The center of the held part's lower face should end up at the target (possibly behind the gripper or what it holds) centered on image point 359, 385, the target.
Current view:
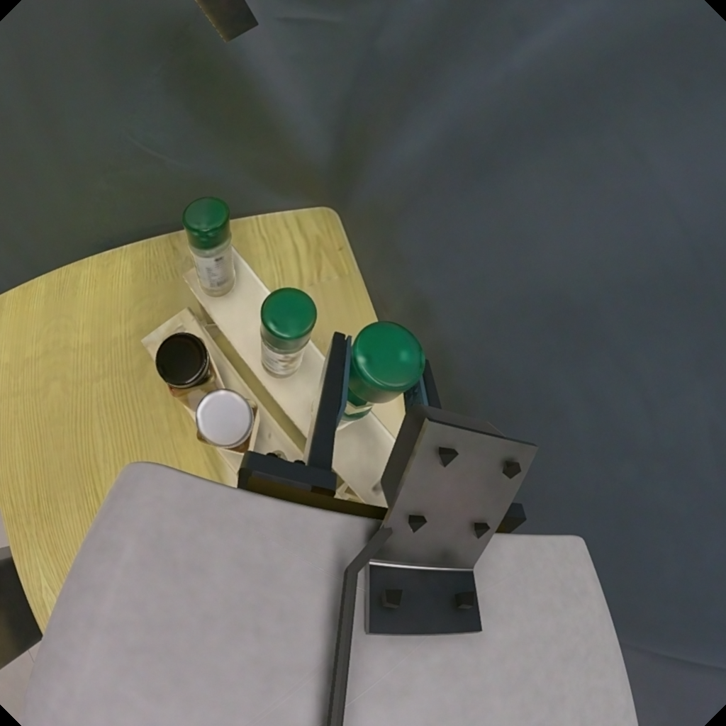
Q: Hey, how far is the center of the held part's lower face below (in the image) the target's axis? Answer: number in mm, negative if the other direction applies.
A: 0.0
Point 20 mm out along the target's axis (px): [369, 377]
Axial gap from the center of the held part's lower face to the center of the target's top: 31.0 mm
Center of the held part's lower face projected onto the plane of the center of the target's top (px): [359, 385]
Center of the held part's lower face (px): [375, 371]

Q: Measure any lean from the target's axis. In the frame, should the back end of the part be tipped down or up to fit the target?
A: down
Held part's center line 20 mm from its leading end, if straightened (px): [388, 359]
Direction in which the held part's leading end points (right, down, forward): [-0.29, 0.38, 0.88]
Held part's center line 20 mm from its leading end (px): [389, 355]
